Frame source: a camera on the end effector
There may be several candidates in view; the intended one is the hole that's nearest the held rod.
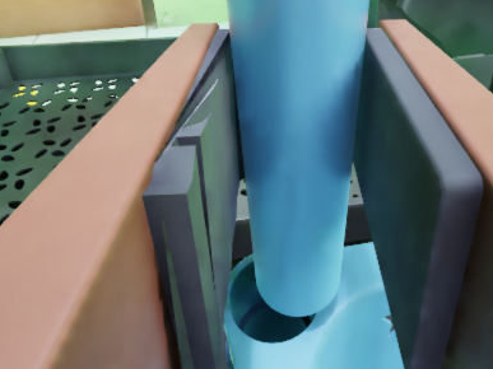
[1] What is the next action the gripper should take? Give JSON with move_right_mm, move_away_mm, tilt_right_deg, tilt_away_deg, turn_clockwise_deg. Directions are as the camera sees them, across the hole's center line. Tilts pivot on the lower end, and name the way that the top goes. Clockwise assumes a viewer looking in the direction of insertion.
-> {"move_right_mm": -5.0, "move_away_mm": 0.0, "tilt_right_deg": 1, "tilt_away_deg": 0, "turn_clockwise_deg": 0}

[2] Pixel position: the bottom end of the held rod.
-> (297, 277)

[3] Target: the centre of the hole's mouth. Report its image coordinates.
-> (274, 294)

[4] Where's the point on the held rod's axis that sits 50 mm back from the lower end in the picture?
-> (297, 70)

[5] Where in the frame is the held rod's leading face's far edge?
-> (297, 241)

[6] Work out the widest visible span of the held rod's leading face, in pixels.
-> 83 px

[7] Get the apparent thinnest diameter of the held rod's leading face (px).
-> 78 px

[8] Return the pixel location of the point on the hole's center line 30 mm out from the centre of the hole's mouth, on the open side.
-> (272, 194)

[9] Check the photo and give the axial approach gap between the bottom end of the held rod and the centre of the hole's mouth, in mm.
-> 6 mm

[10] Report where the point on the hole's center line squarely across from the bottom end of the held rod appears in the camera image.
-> (274, 277)

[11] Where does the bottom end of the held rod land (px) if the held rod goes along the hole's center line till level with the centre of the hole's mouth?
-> (297, 293)

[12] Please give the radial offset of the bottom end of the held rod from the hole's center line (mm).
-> 5 mm
